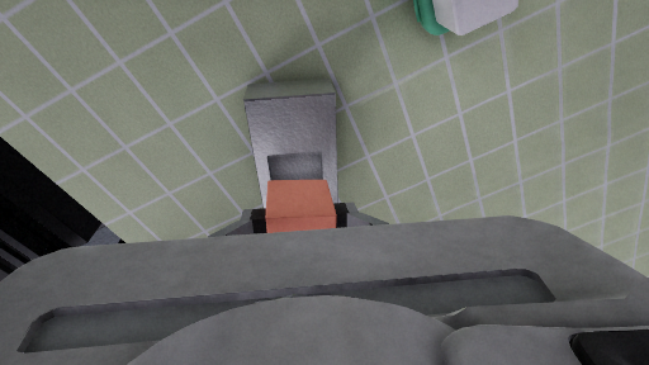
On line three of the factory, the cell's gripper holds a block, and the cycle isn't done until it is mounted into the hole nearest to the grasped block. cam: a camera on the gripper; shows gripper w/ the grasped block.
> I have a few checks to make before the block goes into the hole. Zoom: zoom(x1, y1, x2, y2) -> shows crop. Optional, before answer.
zoom(220, 120, 380, 280)
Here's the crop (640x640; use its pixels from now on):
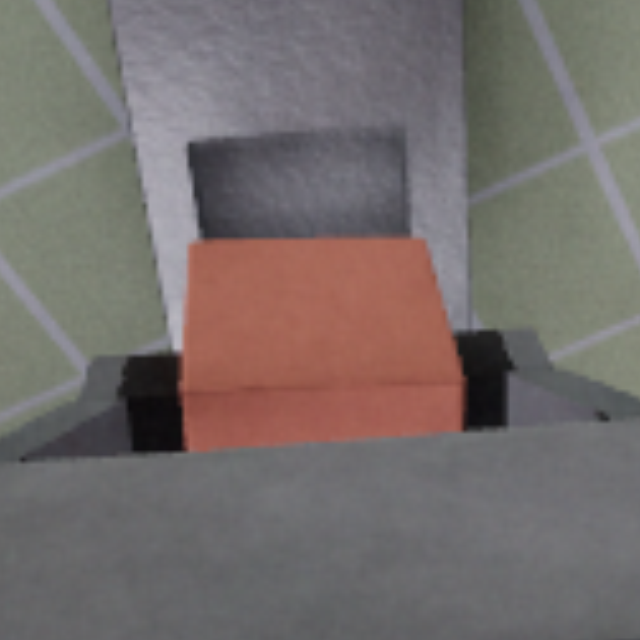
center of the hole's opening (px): [305, 226]
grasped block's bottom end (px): [311, 336]
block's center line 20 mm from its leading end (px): [316, 421]
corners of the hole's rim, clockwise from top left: [184, 141], [405, 121], [414, 304], [213, 323]
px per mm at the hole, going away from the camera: 4.9
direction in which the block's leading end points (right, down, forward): [-0.10, -0.53, 0.84]
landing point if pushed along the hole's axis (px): [303, 217]
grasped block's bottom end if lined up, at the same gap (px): [314, 347]
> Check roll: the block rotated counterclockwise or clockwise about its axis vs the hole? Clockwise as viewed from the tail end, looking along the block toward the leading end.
clockwise
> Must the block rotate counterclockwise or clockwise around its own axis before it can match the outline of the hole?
counterclockwise
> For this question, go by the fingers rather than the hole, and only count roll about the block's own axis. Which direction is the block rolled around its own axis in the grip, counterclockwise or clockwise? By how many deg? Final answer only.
clockwise, 2 deg
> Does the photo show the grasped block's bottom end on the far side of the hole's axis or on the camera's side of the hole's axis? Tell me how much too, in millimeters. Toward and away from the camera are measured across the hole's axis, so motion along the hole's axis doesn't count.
camera's side, 2.0 mm
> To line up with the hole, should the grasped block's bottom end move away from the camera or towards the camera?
away
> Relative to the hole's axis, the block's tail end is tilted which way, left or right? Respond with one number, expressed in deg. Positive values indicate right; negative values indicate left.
-1
